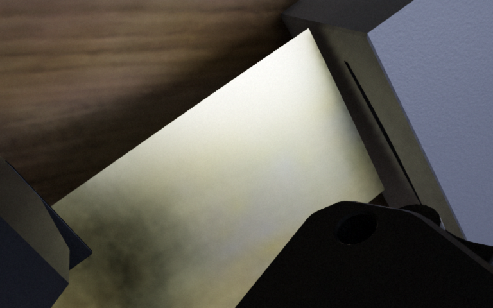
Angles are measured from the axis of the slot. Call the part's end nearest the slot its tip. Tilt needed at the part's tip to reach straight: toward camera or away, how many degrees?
Toward, 9°
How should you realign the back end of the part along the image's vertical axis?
Tilt it up
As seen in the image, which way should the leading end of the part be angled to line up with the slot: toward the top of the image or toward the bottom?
bottom
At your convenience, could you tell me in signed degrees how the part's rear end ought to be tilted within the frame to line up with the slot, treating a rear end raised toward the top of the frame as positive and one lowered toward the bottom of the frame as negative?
+2°
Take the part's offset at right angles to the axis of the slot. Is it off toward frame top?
Yes
